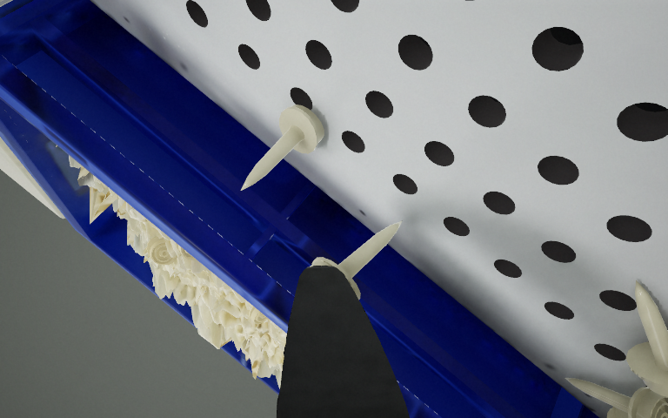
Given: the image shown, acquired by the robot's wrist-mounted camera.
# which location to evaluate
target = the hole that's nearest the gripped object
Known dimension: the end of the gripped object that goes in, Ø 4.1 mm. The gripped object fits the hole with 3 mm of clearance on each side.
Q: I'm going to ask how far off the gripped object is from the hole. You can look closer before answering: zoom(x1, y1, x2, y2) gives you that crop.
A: zoom(290, 140, 480, 330)
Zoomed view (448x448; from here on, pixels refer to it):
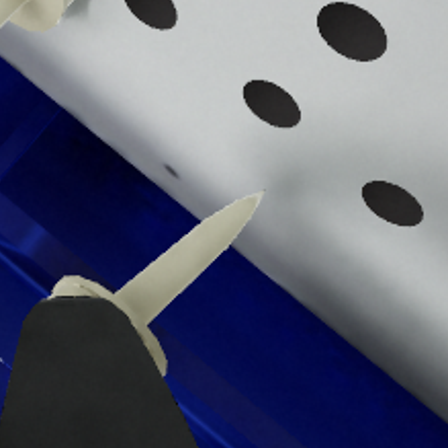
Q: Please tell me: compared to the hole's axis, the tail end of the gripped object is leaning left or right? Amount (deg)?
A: 12 degrees left
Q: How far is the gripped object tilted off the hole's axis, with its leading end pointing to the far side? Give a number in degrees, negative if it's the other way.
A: 0
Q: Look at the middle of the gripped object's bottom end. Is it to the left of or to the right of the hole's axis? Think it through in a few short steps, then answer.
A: Leading end at [265, 189], hole at [271, 104]
Gap along the axis ≈ 13.2 mm
Pushed straight in, it lands at [307, 128]
Its miss has a component of 43.8 px right
Scale that way ≈ 6.51 px/mm
Offset = 43.8 / 6.51 = 6.7 mm
Answer: right
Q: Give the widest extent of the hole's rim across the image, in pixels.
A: 66
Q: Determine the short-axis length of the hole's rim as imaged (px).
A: 38
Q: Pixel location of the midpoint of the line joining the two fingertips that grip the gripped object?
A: [67, 329]
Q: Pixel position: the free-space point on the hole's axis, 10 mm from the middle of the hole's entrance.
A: [238, 148]
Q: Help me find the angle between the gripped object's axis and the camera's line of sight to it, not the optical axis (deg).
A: 60
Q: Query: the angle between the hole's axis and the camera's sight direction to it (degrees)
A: 55
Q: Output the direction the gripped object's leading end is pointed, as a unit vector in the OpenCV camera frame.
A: [0.72, -0.56, 0.41]
